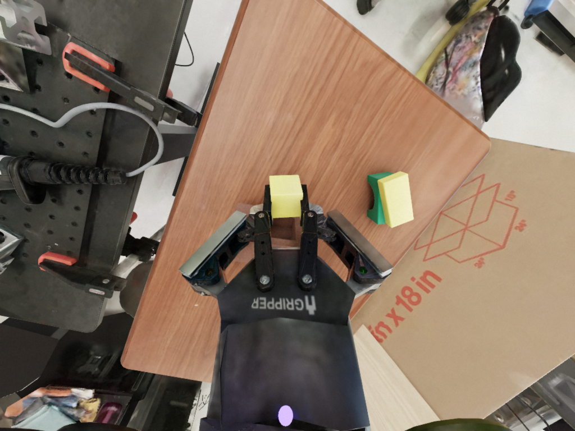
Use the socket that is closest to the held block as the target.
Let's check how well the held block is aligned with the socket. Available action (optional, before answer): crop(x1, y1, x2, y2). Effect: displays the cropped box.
crop(240, 170, 340, 270)
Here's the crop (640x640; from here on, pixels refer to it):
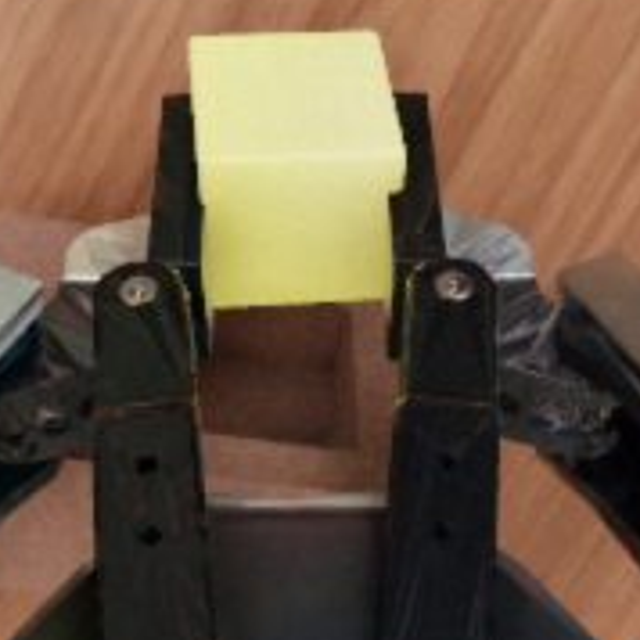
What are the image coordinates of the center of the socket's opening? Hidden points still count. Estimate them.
x=263, y=364
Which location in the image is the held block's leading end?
x=292, y=238
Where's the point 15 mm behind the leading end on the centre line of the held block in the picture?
x=294, y=166
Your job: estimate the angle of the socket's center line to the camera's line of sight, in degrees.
44
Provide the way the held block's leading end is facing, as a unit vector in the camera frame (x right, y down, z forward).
[-0.03, 0.69, 0.72]
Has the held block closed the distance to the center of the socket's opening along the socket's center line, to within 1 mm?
No
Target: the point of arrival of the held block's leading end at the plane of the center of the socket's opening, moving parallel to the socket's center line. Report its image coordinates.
x=263, y=333
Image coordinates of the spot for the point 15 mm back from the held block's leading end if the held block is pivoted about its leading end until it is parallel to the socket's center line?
x=313, y=166
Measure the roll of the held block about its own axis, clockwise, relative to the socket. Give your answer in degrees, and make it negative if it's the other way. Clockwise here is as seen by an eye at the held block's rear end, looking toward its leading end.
-5
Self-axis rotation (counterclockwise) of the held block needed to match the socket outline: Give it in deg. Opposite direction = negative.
-5
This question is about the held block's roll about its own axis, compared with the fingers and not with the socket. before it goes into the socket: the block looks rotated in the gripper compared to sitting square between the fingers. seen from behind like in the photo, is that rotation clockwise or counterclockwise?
counterclockwise
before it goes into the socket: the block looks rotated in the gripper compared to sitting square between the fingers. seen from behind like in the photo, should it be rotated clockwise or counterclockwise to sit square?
clockwise
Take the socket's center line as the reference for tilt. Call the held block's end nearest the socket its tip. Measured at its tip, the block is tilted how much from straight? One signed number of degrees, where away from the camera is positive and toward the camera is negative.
+4°
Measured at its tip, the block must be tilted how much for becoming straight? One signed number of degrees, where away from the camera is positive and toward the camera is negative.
-4°
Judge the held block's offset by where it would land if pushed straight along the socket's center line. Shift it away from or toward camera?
Toward
